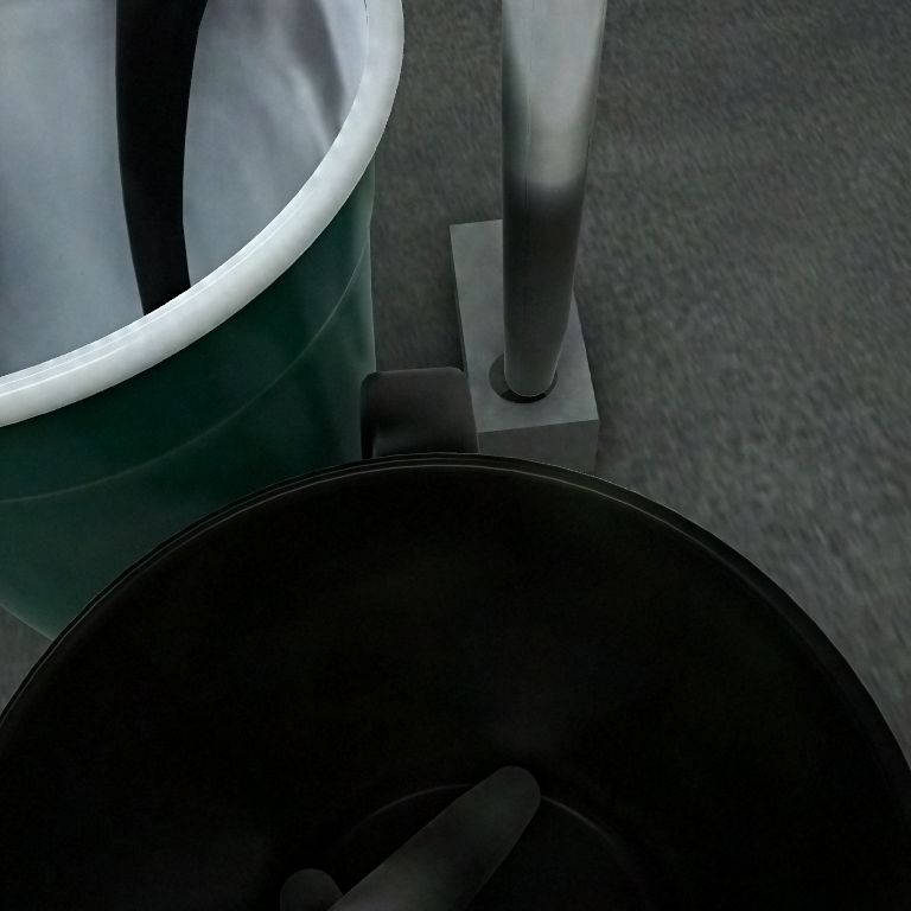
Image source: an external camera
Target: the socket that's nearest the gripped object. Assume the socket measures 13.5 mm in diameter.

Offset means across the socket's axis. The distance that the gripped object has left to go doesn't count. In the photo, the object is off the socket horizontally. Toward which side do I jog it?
The left side

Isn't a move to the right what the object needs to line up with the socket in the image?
No

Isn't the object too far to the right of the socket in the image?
Yes

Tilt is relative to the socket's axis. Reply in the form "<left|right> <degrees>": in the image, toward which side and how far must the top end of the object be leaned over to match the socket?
left 3

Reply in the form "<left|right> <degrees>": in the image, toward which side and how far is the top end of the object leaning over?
right 3

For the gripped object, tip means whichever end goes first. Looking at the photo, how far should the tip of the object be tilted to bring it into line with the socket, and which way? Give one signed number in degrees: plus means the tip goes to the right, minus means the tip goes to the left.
3°

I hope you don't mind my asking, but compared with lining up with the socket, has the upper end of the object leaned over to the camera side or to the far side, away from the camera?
Camera side

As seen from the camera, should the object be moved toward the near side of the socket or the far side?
far

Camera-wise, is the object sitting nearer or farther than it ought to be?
nearer

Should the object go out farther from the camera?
Yes
